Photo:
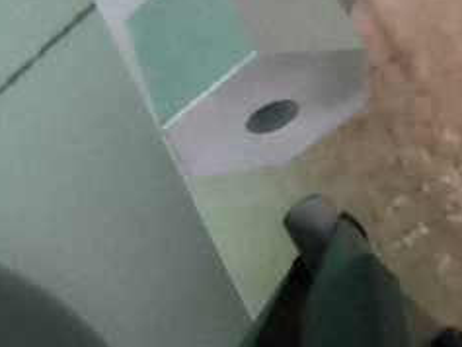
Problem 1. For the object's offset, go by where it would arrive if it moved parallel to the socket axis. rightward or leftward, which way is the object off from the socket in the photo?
leftward
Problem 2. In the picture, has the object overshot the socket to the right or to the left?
It has overshot to the left.
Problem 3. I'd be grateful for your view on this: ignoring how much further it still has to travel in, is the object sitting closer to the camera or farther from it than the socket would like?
closer
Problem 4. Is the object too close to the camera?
Yes.
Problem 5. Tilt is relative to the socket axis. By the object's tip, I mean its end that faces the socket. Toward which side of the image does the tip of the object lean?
Left
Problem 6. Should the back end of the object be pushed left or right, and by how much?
Left, 8.0°
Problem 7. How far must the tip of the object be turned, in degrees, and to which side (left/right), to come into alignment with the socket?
8.0 degrees, right
